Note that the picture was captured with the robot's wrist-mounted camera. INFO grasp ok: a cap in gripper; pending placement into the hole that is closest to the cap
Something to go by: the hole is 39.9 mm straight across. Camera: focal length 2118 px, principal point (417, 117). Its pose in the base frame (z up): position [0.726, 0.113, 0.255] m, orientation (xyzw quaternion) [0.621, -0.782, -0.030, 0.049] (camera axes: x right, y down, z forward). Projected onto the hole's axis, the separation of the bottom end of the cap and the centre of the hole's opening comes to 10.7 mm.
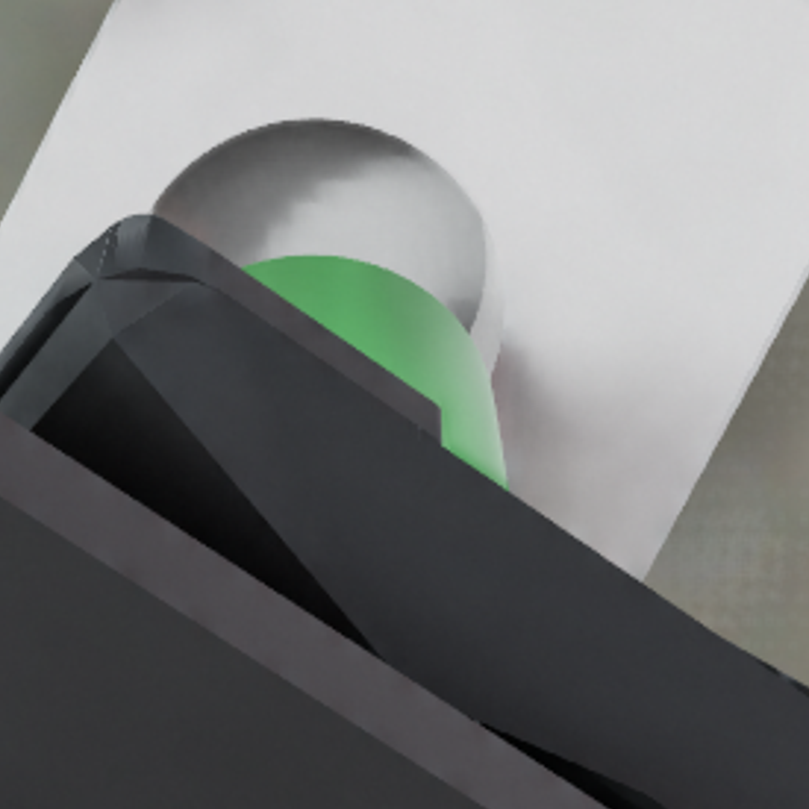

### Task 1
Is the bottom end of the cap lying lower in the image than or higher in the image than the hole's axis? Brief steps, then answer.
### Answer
Leading end at (312, 423), hole at (314, 308)
Gap along the axis ≈ 10.7 mm
Pushed straight in, it lands at (313, 397)
Its miss has a component of 89.5 px down in the image
Scale that way ≈ 9.37 px/mm
Offset = 89.5 / 9.37 = 9.6 mm
So: Lower
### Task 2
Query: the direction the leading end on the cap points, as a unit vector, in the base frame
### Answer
[0.20, -0.05, -0.98]
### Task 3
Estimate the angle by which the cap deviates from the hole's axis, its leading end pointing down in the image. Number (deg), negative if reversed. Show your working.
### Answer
Leading end at (312, 423)
10 mm back along its center line: (311, 469)
If it were straight, that would be at (311, 449)
The difference has a component of 20.6 px down in the image
At about 10.23 px/mm, that's 20.6 / 10.23 = 2.0 mm
Its rear end leans asin(2.0 / 10) = 12° that way, so its leading end points up in the image
So: -12
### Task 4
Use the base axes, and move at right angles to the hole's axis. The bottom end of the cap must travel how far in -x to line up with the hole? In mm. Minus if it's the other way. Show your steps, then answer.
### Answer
Move right ≈ 0.2 mm, along [-0.22, -0.97, 0.00]
Move down in the image ≈ -9.5 mm, along [-0.97, 0.22, 0.00]
x: 0.2 × -0.22 + -9.5 × -0.97 = 9.2 mm
So: -9.2
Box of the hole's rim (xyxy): [123, 119, 504, 493]
